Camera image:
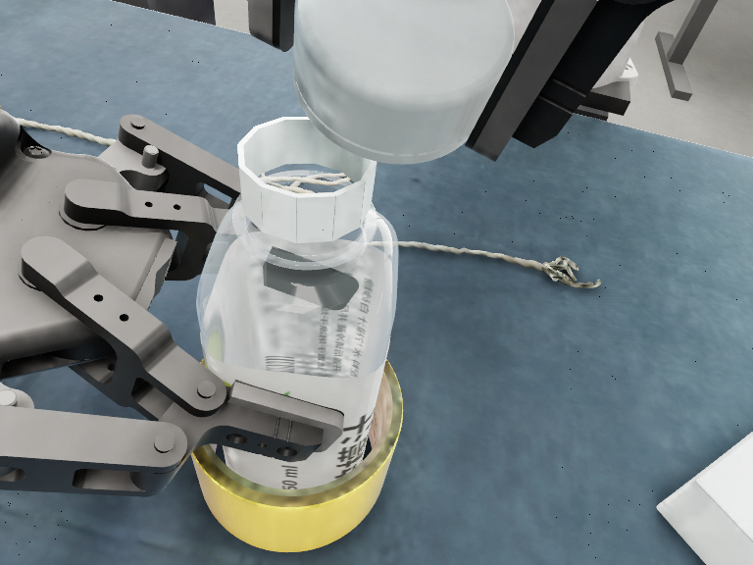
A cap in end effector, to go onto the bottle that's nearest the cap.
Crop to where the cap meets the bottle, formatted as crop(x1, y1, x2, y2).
crop(150, 0, 570, 420)
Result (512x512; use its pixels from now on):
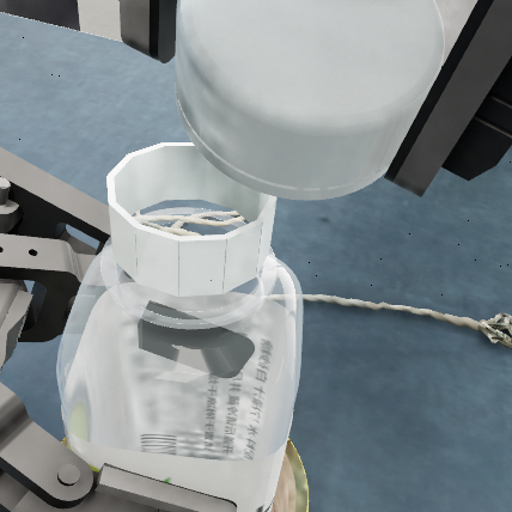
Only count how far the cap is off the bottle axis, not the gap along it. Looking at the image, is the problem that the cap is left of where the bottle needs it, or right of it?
It's right of it.
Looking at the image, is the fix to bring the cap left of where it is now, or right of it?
The fix is to bring it left.
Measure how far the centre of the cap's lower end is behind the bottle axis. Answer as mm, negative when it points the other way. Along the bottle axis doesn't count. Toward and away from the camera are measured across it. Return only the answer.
-8.4
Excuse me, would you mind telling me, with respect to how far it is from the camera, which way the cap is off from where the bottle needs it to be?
Too near the camera
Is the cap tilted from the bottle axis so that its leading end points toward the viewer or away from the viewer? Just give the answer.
away
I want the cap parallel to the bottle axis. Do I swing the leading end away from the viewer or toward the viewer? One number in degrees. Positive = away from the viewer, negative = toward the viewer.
-22
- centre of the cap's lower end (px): (295, 97)
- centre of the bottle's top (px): (192, 187)
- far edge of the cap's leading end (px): (301, 7)
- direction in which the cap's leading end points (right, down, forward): [-0.14, 0.34, 0.93]
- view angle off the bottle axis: 55 deg
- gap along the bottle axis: 26.2 mm
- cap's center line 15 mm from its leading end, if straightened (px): (309, 6)
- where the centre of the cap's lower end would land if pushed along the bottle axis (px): (276, 221)
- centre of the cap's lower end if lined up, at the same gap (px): (196, 62)
